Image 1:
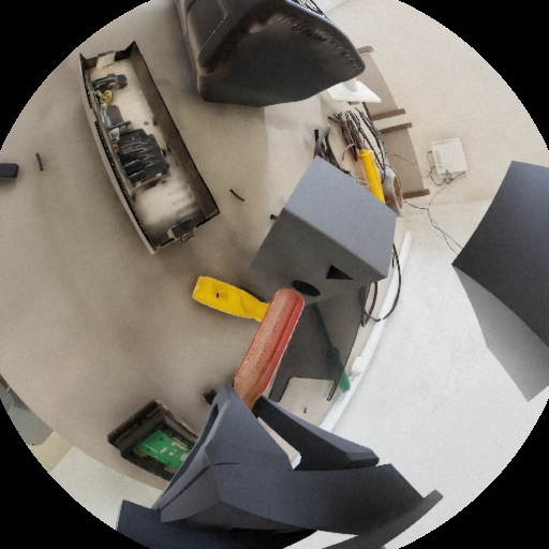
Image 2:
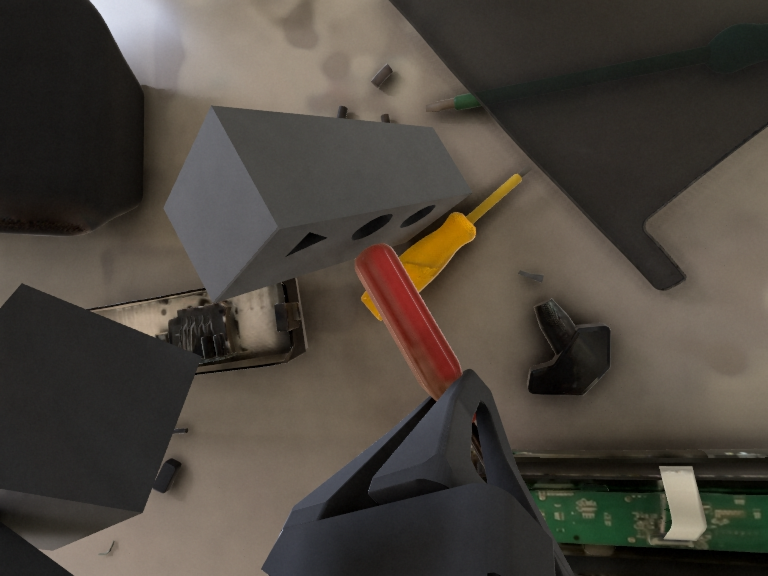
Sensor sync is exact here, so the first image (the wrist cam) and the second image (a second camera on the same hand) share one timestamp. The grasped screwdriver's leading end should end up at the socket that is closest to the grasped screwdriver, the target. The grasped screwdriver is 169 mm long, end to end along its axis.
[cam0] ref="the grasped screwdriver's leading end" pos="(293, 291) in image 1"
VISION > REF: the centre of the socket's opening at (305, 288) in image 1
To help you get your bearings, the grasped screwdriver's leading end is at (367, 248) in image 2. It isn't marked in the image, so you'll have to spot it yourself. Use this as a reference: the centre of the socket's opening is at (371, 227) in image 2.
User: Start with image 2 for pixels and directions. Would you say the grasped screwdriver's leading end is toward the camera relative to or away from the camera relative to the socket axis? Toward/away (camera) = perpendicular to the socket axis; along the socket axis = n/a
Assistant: Away
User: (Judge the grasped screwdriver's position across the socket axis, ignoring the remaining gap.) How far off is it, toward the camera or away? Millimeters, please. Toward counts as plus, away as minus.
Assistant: -3.4 mm
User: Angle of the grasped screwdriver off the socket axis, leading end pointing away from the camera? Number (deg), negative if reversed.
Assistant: 1
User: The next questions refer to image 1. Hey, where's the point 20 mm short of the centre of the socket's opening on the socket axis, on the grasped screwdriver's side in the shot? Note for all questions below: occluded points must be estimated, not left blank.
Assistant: (292, 318)
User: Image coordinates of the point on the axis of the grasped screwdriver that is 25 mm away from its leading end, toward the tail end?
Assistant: (275, 330)
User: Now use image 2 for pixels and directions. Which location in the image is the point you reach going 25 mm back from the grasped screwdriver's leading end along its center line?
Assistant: (398, 301)
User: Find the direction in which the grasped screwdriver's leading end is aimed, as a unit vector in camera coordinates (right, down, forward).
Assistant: [-0.50, -0.86, 0.10]
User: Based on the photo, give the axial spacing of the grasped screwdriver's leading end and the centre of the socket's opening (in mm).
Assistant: 5.8
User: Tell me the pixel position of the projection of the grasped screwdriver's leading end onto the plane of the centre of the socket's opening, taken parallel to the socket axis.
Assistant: (360, 236)
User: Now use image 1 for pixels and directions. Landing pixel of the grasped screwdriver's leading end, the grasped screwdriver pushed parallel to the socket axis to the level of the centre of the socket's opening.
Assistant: (296, 283)
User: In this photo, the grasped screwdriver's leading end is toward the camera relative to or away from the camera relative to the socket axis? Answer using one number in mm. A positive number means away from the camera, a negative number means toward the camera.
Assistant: -2.7
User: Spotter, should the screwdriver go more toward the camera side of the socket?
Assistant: No
